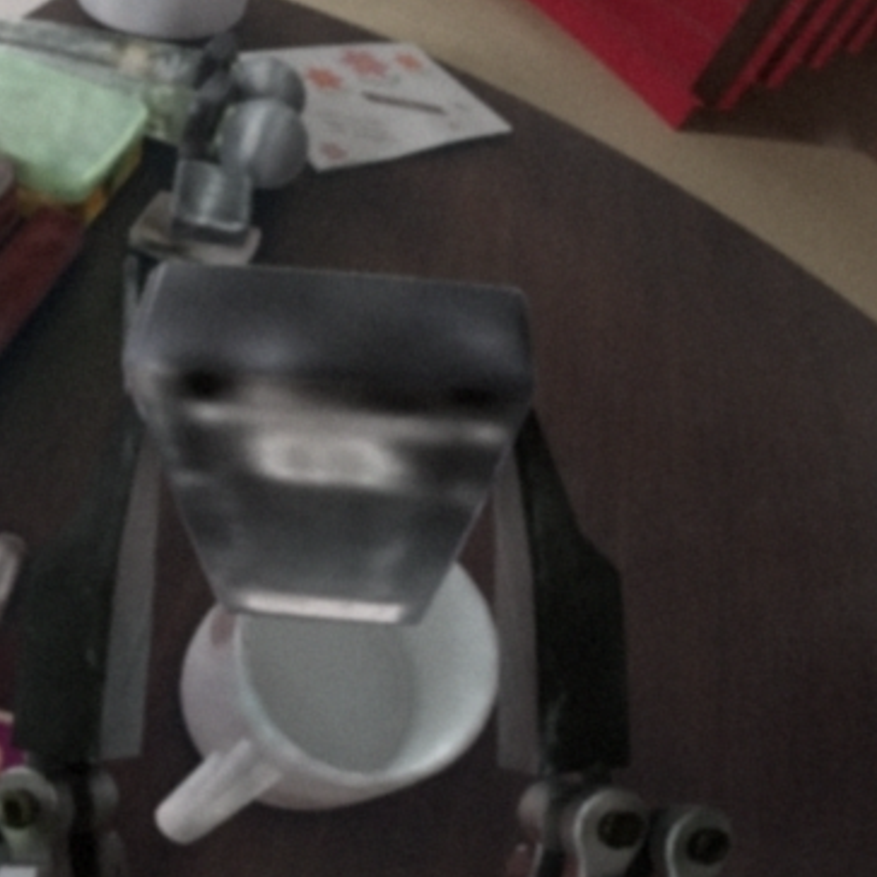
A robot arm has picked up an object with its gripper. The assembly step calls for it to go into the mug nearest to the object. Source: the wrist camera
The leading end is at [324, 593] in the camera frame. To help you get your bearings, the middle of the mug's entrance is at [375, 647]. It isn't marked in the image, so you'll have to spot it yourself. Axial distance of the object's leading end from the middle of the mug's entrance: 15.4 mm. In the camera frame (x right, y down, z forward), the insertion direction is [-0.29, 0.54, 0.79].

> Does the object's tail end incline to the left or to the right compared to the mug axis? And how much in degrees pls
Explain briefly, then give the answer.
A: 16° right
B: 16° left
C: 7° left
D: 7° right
Leading end at [324, 593]
50 mm back along its center line: [326, 519]
If it were straight, that would be at [392, 524]
The difference has a component of 62.9 px to the left
At about 4.64 px/mm, that's 62.9 / 4.64 = 13.6 mm
Its tail end leans asin(13.6 / 50) = 16° that way, so its leading end points to the right
Answer: B
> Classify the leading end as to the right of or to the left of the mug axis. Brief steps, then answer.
Leading end at [324, 593], mug at [375, 647]
Gap along the axis ≈ 15.4 mm
Pushed straight in, it lands at [309, 608]
Its miss has a component of 66.5 px to the left
Scale that way ≈ 3.3 px/mm
Offset = 66.5 / 3.3 = 20.2 mm
Answer: Left
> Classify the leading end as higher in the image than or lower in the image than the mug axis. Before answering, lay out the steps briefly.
Leading end at [324, 593], mug at [375, 647]
Gap along the axis ≈ 15.4 mm
Pushed straight in, it lands at [309, 608]
Its miss has a component of 34.5 px toward the top of the picture
Scale that way ≈ 3.28 px/mm
Offset = 34.5 / 3.28 = 10.5 mm
Answer: Higher
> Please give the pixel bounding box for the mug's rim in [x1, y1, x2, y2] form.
[247, 527, 491, 775]
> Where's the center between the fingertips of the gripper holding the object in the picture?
[331, 366]
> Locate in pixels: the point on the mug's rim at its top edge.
[372, 527]
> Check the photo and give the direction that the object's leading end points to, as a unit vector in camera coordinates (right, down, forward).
[-0.02, 0.58, 0.82]
